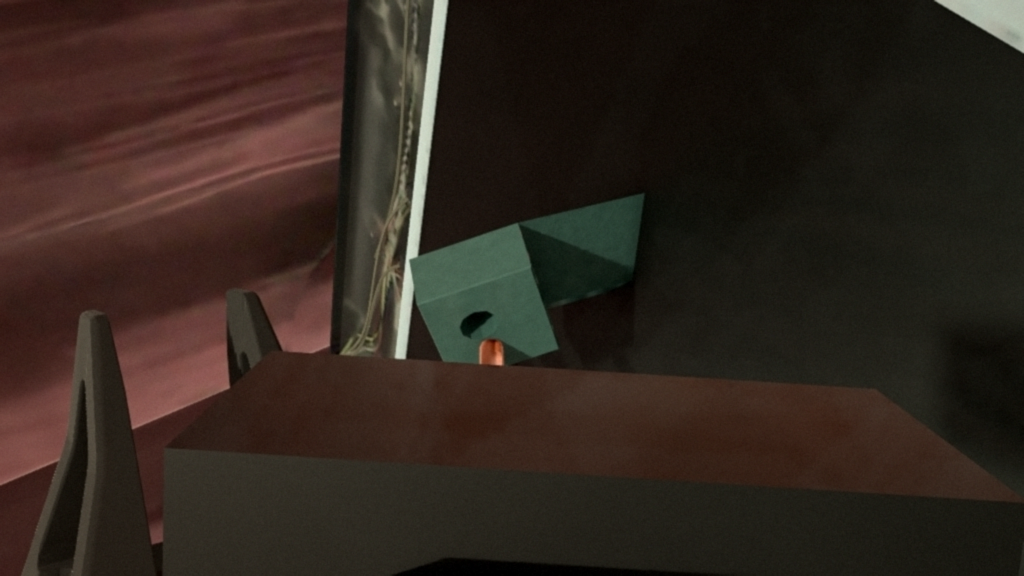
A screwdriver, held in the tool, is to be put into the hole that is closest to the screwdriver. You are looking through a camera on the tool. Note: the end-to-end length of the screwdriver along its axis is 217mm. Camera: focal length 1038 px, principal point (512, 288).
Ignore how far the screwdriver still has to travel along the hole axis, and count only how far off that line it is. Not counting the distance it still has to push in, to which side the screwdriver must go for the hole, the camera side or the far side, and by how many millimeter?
To the camera side, 8.1 mm.
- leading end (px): (491, 347)
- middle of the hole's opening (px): (479, 325)
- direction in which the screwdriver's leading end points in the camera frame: [0.00, -0.63, 0.78]
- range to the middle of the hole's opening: 26.2 cm
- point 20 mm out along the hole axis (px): (492, 381)

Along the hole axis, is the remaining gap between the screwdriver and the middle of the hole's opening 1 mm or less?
yes
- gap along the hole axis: 0.6 mm
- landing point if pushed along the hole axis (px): (491, 345)
